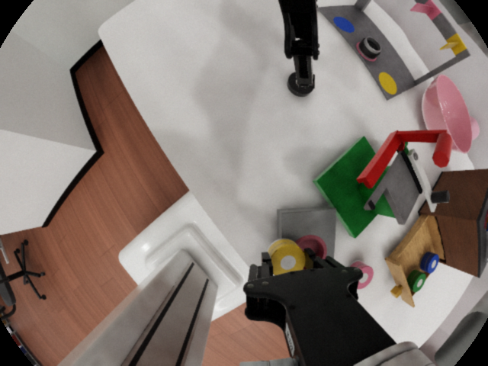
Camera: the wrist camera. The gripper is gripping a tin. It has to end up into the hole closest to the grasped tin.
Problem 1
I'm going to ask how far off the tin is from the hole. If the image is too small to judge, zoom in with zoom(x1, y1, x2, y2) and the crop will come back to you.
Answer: zoom(210, 160, 360, 310)
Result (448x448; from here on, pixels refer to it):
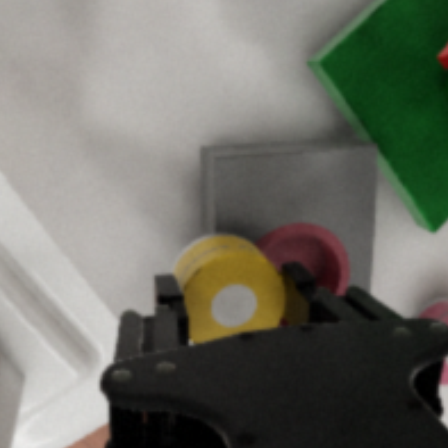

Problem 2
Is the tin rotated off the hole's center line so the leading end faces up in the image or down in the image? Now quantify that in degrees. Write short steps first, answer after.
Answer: Leading end at [218, 279]
20 mm back along its center line: [229, 298]
If it were straight, that would be at [229, 298]
The difference has a component of 0.4 px up in the image
At about 2.59 px/mm, that's 0.4 / 2.59 = 0.2 mm
Its back end leans asin(0.2 / 20) = 1° that way, so its leading end points down in the image
Answer: Down, 1 deg

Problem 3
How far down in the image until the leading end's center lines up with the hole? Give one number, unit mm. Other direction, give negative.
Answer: 5.4

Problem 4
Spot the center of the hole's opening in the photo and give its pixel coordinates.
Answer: [293, 282]

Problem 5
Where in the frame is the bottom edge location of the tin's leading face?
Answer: [215, 323]

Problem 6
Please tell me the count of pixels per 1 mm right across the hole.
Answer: 2.3

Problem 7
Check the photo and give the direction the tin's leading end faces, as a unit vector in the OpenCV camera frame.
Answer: [-0.01, 0.01, 1.00]

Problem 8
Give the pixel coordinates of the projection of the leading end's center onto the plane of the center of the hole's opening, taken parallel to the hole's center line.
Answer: [216, 275]
